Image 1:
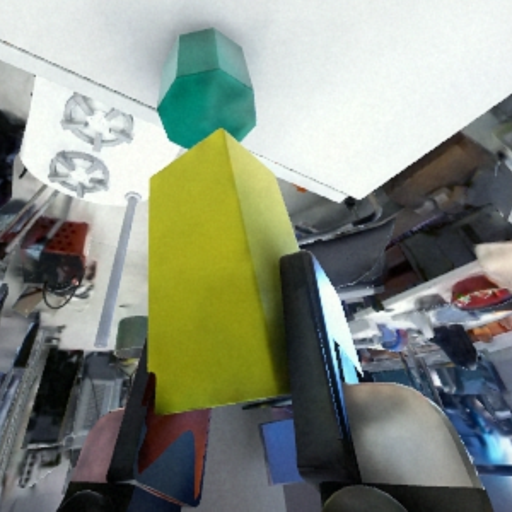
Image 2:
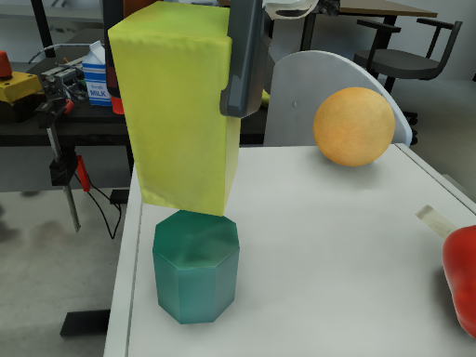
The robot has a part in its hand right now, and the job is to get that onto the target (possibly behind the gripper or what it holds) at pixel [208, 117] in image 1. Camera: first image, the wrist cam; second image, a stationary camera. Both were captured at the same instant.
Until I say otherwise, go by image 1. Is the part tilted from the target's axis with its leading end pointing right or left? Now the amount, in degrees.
left, 4.3 deg

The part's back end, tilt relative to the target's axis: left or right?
right

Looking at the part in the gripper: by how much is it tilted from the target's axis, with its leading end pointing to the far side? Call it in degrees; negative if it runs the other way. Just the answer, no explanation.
-5.6

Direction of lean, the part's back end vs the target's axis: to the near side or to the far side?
far side

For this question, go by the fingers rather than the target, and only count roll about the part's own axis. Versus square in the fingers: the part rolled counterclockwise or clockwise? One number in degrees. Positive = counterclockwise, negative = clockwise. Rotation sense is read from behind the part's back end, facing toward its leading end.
+6.4

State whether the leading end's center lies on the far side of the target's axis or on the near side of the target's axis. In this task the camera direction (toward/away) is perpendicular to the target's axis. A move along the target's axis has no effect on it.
far side

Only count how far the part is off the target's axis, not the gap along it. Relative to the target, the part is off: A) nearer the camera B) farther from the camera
B

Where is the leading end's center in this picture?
[213, 175]

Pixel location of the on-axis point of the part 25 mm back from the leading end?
[225, 244]

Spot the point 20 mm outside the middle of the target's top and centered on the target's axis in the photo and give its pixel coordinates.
[210, 151]

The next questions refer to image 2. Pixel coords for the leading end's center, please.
[193, 183]

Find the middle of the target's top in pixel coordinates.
[196, 235]

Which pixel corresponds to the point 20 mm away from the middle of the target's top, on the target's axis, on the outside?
[196, 200]

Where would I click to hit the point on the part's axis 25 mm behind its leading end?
[190, 128]

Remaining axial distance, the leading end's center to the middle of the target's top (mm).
30 mm

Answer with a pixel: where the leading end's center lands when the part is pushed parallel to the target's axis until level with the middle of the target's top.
[194, 237]

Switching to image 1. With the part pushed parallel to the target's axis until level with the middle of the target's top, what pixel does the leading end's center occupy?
[209, 121]

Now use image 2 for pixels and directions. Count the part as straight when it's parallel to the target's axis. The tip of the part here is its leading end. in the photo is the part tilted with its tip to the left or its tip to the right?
right

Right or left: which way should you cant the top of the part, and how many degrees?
Right, 1.9 degrees

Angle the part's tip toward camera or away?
toward

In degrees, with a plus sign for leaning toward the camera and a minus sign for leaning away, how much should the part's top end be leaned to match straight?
-6.8°
